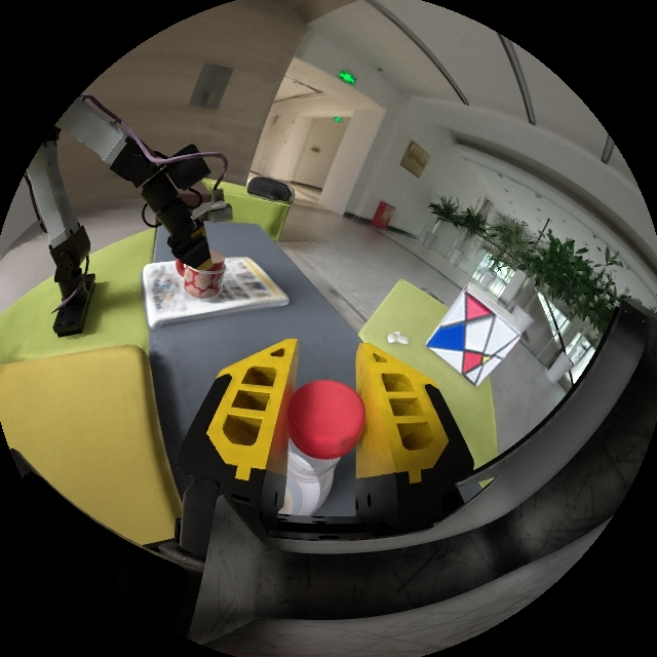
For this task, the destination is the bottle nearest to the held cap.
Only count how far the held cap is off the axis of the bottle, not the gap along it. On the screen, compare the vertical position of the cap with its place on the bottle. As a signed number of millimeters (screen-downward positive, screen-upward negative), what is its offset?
-2 mm
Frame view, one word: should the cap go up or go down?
down
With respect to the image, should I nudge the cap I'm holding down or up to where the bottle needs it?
down
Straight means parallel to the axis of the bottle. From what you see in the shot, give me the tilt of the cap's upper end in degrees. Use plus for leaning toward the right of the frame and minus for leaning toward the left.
-15.0°
